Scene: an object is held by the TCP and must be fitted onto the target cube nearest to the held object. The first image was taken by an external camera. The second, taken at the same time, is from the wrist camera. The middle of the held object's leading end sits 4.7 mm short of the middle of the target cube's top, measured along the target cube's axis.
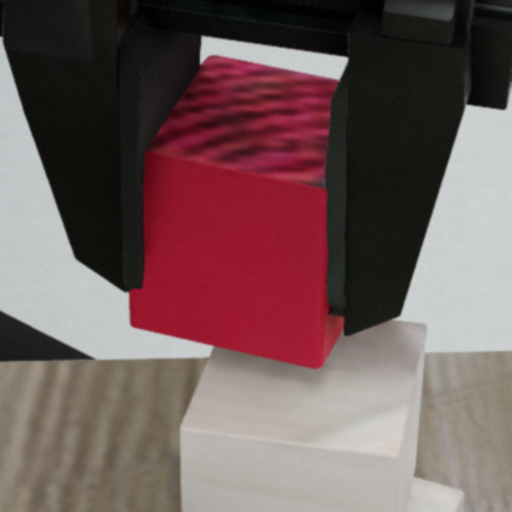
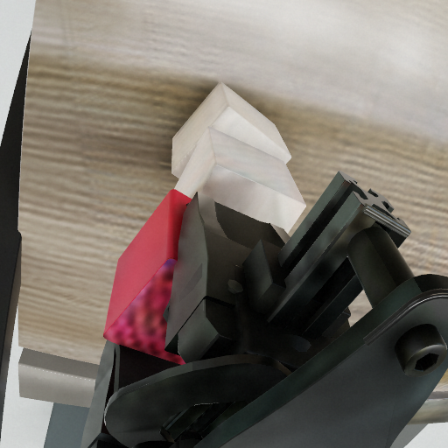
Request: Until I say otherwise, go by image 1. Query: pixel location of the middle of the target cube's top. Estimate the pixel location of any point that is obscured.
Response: (310, 370)
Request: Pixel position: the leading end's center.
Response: (261, 290)
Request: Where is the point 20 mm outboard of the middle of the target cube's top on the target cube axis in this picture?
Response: (314, 255)
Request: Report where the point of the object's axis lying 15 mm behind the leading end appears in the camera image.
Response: (263, 205)
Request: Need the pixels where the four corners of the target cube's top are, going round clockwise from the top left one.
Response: (232, 297), (429, 321), (399, 454), (176, 427)
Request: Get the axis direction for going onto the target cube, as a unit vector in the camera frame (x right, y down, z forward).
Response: [-0.11, 0.87, 0.49]
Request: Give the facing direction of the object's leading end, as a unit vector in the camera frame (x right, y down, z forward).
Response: [-0.11, 0.87, 0.49]
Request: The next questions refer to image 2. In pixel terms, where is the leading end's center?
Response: (187, 250)
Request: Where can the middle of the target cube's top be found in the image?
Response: (237, 228)
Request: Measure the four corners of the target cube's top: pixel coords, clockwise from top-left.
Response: (215, 164), (308, 206), (254, 282), (166, 250)
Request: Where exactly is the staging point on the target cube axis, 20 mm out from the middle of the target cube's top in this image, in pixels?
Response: (246, 274)
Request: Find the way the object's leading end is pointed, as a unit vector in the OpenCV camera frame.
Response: [0.03, -0.50, 0.87]
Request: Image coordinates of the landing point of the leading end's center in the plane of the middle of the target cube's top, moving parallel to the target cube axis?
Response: (186, 241)
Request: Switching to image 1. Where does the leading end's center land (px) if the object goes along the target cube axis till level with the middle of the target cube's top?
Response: (261, 316)
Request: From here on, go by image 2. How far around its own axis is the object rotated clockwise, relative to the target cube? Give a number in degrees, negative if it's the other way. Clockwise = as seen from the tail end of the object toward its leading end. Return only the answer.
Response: 8
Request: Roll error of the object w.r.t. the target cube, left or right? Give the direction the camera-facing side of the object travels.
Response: Right
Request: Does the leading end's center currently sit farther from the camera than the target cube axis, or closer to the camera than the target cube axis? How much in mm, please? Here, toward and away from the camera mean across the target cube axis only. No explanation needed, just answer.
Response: 2 mm farther
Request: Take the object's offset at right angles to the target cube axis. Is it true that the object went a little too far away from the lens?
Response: Yes
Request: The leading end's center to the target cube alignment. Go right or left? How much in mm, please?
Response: 14 mm right
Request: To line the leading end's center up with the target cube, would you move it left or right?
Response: Right
